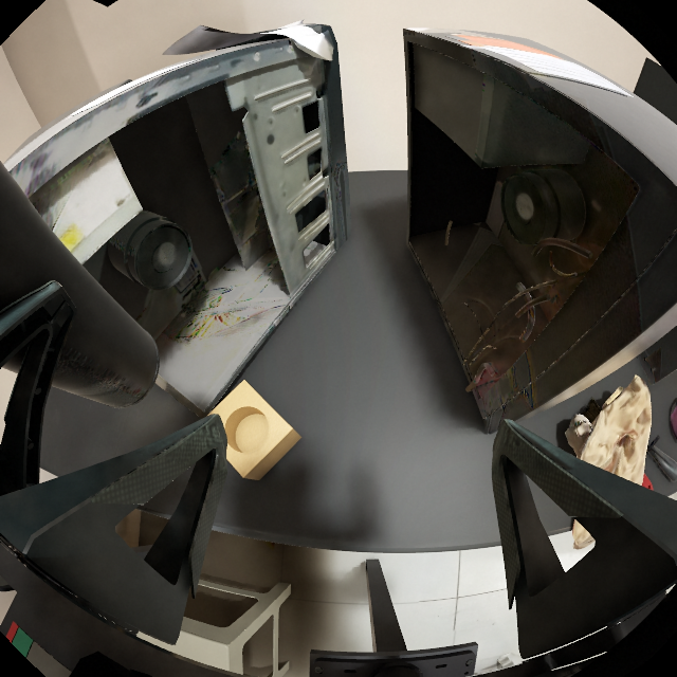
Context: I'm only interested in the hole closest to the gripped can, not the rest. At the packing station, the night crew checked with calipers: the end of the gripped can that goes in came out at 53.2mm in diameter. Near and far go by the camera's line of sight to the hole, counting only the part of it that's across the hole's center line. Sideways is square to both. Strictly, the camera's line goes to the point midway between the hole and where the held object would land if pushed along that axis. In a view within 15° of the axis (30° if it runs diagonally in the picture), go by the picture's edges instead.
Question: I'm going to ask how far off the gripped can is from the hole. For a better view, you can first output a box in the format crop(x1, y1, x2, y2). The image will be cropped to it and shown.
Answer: crop(0, 220, 380, 600)
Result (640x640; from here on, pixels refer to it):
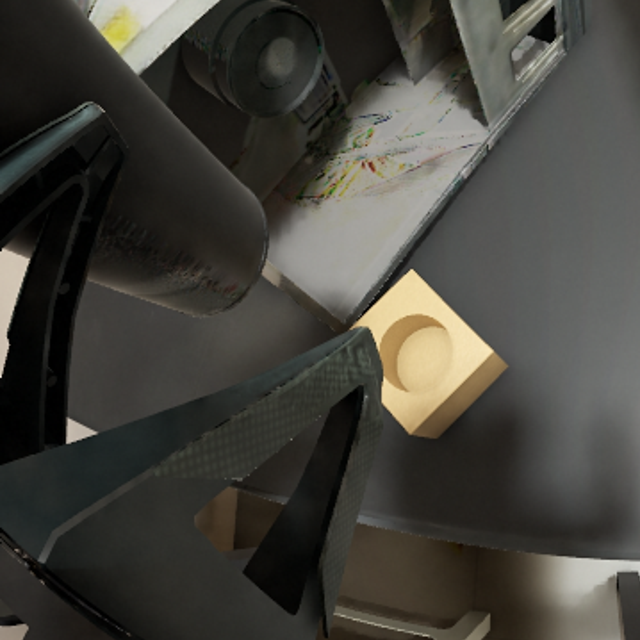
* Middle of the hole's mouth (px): (414, 352)
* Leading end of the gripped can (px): (207, 245)
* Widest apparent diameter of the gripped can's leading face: 142 px
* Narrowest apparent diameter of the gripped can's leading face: 115 px
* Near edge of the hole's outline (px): (448, 371)
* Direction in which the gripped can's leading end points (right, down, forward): [-0.18, 0.32, 0.93]
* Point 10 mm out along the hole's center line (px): (409, 349)

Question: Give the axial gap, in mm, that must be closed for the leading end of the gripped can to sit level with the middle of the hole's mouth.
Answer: Unclear at this size: roughly 181 to 218 mm. A closer look would help.
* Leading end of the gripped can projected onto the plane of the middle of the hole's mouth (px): (392, 358)

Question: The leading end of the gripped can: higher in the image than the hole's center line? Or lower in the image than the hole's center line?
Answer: Lower

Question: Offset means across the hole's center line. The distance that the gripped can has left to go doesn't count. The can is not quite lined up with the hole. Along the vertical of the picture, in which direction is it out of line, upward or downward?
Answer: Downward

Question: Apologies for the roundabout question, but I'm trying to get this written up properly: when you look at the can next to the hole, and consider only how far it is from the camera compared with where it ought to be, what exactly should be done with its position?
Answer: Move it closer to the camera

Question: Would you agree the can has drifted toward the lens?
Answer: No

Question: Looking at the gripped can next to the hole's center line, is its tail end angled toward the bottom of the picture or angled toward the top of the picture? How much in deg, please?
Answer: Down, 2°

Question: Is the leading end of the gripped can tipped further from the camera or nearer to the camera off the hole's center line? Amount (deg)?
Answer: Further, 17°
